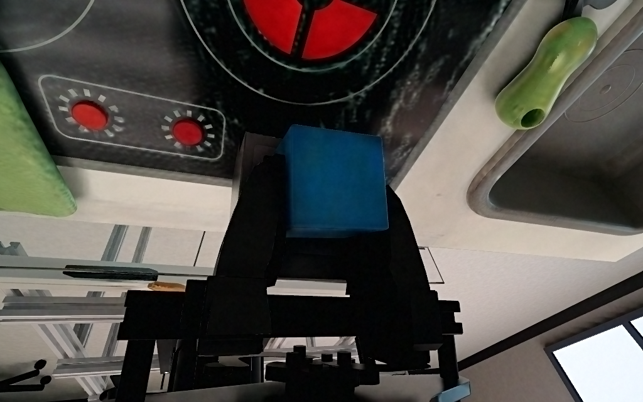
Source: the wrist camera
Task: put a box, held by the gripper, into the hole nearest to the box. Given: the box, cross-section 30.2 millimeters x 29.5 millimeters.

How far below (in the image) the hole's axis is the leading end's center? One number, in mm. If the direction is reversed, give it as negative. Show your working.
Leading end at (308, 199), hole at (302, 201)
Gap along the axis ≈ 2.2 mm
Pushed straight in, it lands at (306, 200)
Its miss has a component of 1.4 px toward the top of the picture
Scale that way ≈ 2.53 px/mm
Offset = 1.4 / 2.53 = 0.6 mm
=> -0.6
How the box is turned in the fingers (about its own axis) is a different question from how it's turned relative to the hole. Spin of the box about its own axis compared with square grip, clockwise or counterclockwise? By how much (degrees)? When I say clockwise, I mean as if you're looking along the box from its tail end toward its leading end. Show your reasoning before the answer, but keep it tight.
Across its leading end, its midline runs from (307, 162) to (309, 238)
Square in the fingers, that would run from (311, 162) to (305, 238)
So it's rolled about 5° counterclockwise
=> 5° counterclockwise
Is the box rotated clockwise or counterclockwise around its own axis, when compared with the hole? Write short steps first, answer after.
Across its leading end, its midline runs from (307, 162) to (309, 238)
Matched to the hole, that would run from (310, 162) to (306, 238)
So it's rolled about 4° counterclockwise
=> Counterclockwise
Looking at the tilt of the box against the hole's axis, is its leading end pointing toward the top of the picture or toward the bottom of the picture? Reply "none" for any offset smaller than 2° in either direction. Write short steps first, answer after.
Leading end at (308, 199)
30 mm back along its center line: (341, 177)
If it were straight, that would be at (341, 177)
The difference has a component of 0.6 px toward the bottom of the picture
At about 3.33 px/mm, that's 0.6 / 3.33 = 0.2 mm
Its tail end leans asin(0.2 / 30) = 0° that way
=> none
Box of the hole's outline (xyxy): [255, 154, 342, 246]
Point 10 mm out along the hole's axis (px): (311, 195)
